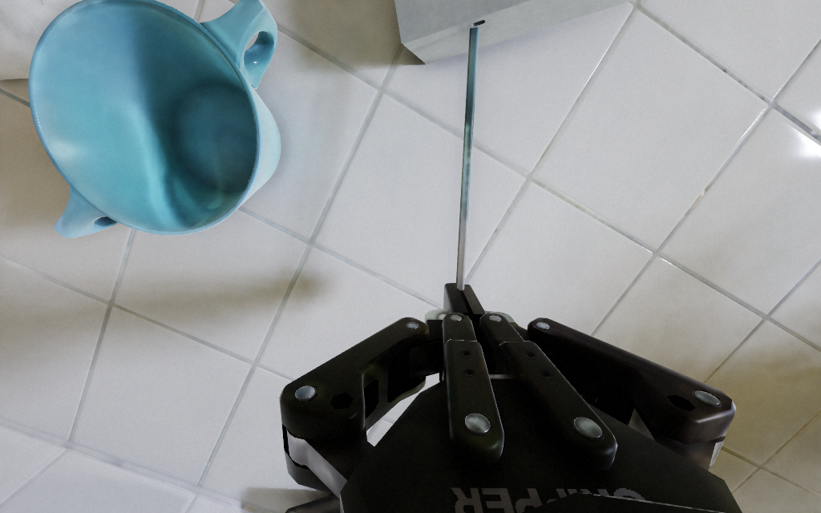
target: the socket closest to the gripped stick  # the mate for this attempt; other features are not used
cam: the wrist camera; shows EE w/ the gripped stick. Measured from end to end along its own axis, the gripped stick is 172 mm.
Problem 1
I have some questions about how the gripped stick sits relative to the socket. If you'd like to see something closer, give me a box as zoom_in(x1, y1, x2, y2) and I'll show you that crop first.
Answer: zoom_in(420, 0, 520, 100)
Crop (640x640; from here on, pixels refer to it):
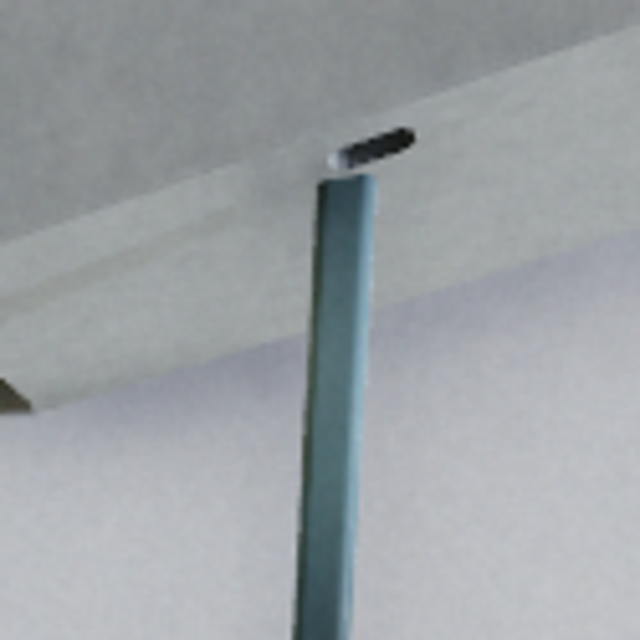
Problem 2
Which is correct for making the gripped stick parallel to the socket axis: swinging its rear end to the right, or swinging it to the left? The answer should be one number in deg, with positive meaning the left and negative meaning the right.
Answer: -9
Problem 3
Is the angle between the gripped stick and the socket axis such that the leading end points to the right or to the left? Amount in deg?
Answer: 9° right
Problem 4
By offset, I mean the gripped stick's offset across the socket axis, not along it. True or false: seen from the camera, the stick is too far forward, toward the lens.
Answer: False
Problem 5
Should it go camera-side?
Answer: Yes.
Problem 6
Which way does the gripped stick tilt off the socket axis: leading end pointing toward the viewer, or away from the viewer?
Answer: away
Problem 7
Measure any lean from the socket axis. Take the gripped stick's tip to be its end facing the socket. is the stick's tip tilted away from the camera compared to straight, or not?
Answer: yes
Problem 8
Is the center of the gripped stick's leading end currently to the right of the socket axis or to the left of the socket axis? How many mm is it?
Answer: 2.0 mm left
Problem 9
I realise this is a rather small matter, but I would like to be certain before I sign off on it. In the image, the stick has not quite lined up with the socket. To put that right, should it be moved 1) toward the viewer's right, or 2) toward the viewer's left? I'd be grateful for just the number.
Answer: 1
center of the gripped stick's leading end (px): [346, 187]
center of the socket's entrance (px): [371, 149]
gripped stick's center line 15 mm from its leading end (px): [334, 404]
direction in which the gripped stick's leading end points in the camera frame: [0.03, -0.99, -0.12]
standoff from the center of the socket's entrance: 1.3 mm
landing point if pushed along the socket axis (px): [344, 167]
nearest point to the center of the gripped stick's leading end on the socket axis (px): [373, 170]
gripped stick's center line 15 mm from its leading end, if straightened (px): [369, 413]
